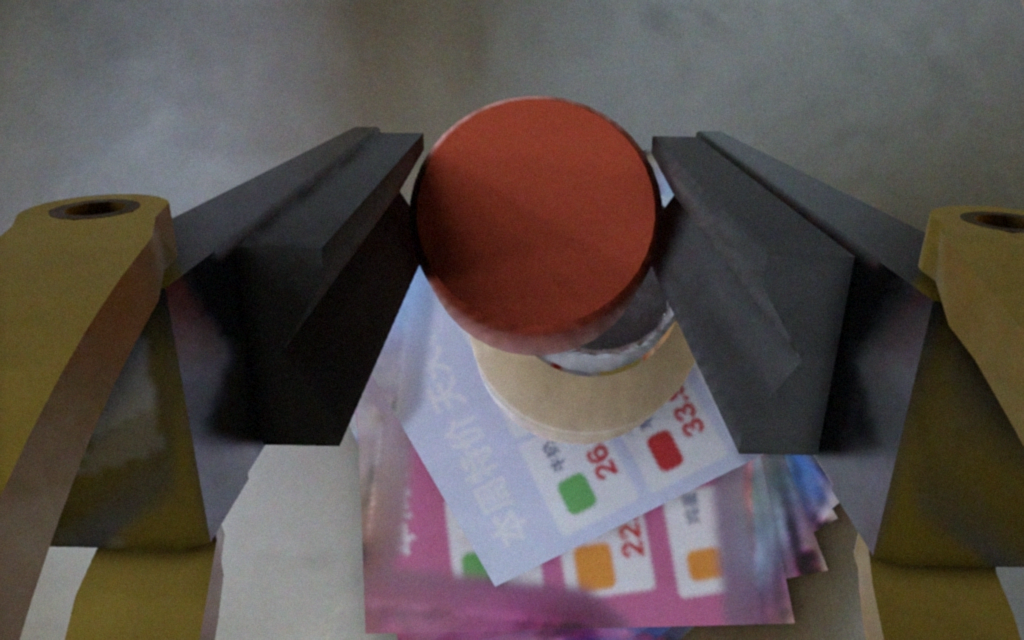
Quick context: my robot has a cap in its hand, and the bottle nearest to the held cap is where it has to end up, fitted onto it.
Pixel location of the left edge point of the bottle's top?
(504,256)
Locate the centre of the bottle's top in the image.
(597,267)
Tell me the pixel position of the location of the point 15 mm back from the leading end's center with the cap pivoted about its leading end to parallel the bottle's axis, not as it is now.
(534,220)
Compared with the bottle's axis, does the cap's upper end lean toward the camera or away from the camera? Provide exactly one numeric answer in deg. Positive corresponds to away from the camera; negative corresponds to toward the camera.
0
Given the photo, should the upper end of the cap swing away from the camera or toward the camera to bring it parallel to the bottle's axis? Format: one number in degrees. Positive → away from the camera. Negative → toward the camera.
0
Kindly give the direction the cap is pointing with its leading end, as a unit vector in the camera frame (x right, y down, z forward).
[0.03, 0.20, 0.98]
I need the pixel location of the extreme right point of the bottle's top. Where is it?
(692,279)
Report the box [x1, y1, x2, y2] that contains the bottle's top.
[505, 180, 691, 359]
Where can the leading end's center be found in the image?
(535,246)
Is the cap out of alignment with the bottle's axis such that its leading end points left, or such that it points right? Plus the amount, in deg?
0 degrees
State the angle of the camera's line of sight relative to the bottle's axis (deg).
16
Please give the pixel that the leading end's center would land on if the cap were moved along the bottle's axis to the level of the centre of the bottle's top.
(535,260)
